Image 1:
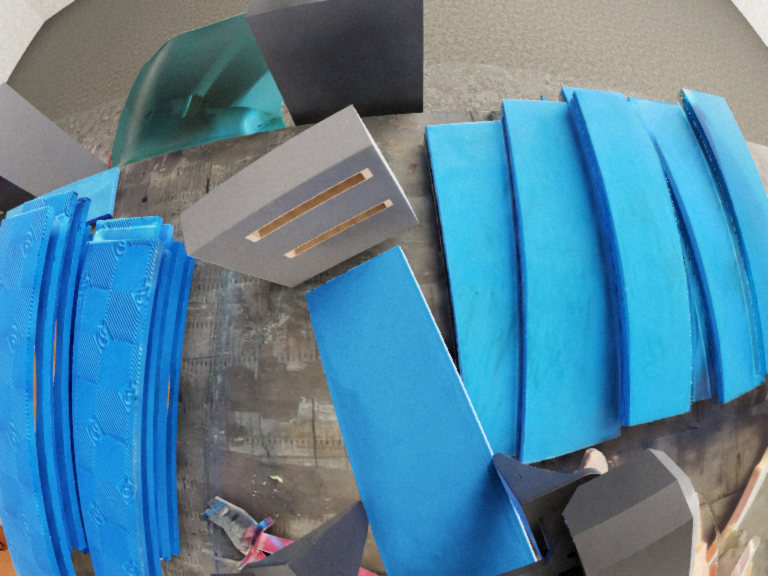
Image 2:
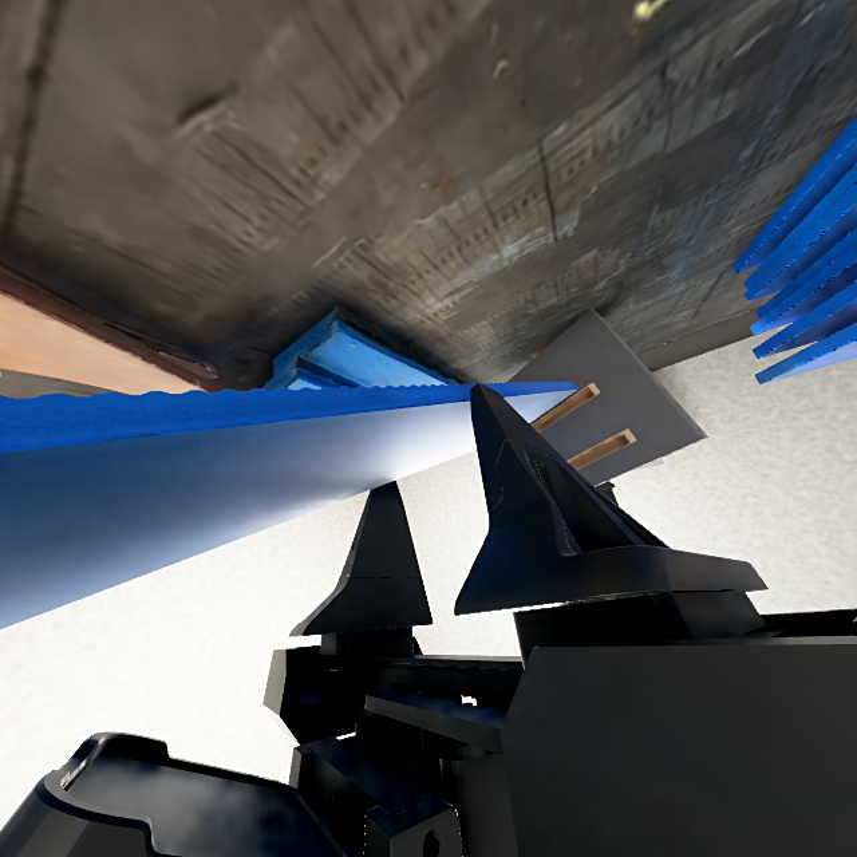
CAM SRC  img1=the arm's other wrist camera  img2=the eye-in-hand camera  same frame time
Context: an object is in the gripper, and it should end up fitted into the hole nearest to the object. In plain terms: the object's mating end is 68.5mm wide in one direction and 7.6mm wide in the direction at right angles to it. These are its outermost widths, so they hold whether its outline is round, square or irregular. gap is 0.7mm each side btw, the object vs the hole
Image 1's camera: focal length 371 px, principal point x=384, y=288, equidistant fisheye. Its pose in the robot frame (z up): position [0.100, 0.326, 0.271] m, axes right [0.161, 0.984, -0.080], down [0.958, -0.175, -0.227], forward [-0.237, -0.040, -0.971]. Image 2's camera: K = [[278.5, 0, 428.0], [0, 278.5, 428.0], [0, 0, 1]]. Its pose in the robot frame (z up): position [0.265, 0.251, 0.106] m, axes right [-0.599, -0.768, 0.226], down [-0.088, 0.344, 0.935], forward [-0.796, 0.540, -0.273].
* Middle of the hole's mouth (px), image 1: x=337, y=229
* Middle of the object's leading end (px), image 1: x=352, y=270
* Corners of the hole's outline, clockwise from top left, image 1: x=289, y=252, x=383, y=202, x=387, y=207, x=295, y=255
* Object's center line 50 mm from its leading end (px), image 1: x=377, y=343
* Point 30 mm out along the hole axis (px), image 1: x=353, y=270
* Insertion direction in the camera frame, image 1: [-0.38, -0.90, 0.24]
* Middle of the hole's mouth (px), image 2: x=554, y=415
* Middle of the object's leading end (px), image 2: x=538, y=411
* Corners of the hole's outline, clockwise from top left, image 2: x=521, y=431, x=588, y=386, x=594, y=395, x=526, y=439
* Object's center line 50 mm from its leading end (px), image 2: x=510, y=418
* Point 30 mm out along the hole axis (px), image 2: x=538, y=413
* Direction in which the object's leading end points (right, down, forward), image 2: [0.68, -0.15, 0.72]
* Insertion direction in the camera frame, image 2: [0.75, 0.01, 0.66]
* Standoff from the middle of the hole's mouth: 29.2 mm
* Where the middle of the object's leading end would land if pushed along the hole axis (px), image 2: x=554, y=413
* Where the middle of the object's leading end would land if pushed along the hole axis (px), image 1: x=336, y=231
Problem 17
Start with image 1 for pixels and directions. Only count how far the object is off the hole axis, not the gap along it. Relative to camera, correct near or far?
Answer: Near
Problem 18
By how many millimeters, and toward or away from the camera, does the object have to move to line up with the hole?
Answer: 1.9 mm toward the camera.
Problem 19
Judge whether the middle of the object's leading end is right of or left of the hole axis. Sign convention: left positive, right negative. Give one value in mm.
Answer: 0.6
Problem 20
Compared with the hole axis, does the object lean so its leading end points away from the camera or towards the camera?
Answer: Away
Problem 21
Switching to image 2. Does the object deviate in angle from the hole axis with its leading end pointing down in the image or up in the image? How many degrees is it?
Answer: Up, 8.1 deg
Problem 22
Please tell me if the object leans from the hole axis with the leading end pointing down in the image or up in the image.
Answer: Up
